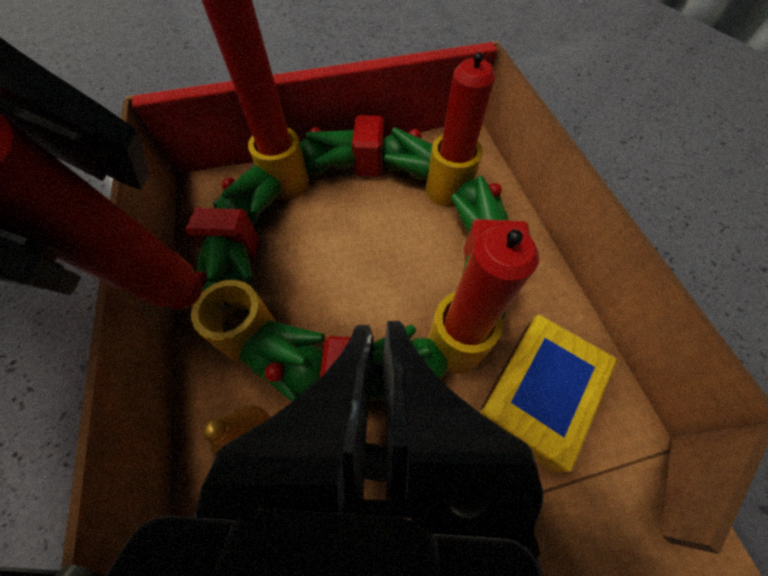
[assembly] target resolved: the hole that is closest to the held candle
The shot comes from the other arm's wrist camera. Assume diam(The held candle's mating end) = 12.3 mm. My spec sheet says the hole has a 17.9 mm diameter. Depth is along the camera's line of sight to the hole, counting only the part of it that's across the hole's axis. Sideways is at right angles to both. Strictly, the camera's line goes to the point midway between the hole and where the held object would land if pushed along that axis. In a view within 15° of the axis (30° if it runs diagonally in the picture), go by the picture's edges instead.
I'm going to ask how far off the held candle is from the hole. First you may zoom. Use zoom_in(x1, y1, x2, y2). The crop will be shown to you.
zoom_in(80, 120, 340, 380)
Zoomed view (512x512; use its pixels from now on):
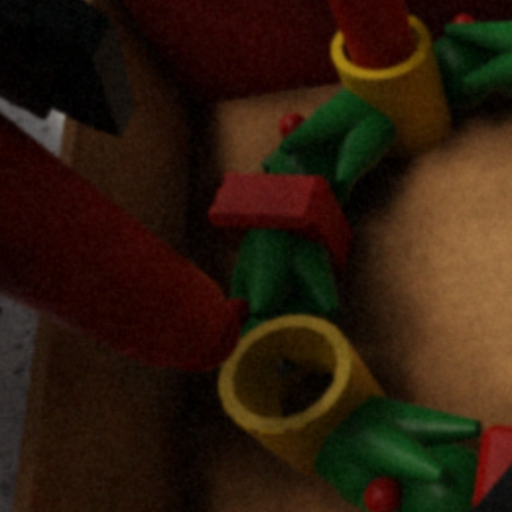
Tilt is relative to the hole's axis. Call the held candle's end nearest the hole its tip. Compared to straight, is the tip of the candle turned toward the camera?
No
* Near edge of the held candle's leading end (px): x=230, y=361
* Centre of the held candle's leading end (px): x=206, y=338
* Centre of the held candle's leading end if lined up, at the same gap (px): x=255, y=338
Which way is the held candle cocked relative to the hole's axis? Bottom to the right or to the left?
Right
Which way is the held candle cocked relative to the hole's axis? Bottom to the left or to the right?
Right
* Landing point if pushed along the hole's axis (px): x=240, y=370
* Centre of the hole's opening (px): x=285, y=370
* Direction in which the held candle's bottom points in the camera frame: [-0.01, 0.33, 0.94]
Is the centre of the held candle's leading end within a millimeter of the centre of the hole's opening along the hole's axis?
No
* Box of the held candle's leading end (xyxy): [169, 305, 243, 373]
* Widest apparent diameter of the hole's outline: 109 px
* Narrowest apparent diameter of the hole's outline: 85 px
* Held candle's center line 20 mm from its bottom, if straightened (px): x=137, y=273
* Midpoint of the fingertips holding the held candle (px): x=43, y=189
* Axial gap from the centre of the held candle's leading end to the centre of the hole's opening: 13 mm
